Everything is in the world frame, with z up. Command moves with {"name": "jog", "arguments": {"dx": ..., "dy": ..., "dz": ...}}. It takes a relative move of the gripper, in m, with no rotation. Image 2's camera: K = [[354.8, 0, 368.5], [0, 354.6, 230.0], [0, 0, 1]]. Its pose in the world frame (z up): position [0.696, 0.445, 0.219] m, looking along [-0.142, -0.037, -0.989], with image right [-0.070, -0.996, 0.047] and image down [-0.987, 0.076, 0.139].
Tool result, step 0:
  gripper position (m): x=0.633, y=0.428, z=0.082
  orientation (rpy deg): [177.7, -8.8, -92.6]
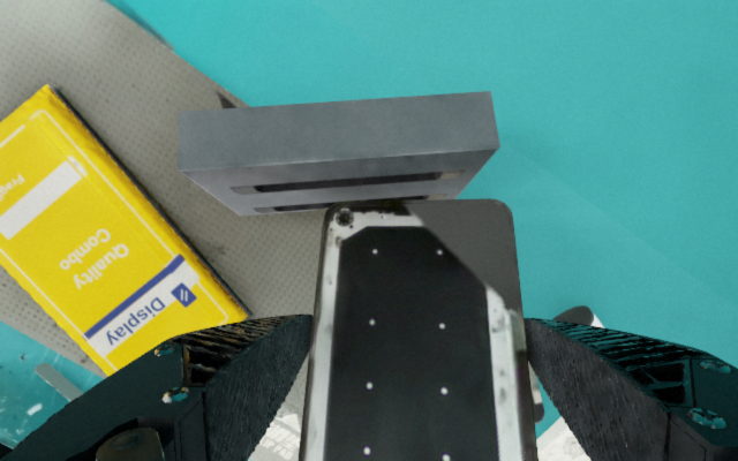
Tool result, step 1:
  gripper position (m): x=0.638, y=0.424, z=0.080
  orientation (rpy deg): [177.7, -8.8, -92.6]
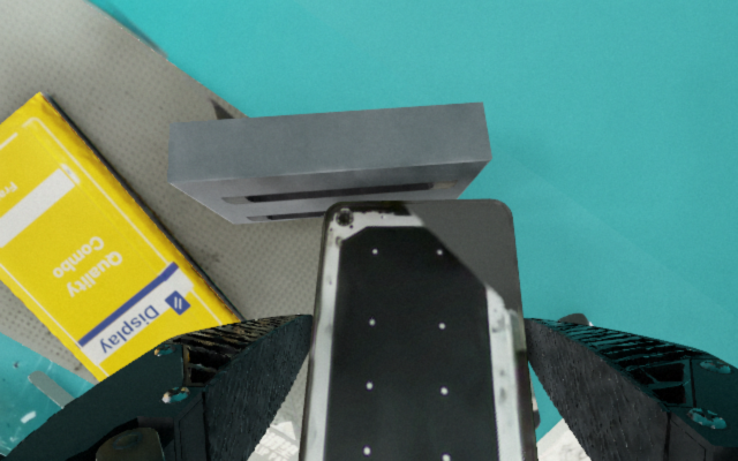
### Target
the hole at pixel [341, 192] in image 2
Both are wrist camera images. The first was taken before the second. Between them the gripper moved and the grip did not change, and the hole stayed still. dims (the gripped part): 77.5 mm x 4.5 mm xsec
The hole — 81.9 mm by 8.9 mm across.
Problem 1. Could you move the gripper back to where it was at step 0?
{"name": "jog", "arguments": {"dx": -0.005, "dy": 0.004, "dz": 0.002}}
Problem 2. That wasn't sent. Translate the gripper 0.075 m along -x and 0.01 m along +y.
{"name": "jog", "arguments": {"dx": -0.075, "dy": 0.010, "dz": 0.000}}
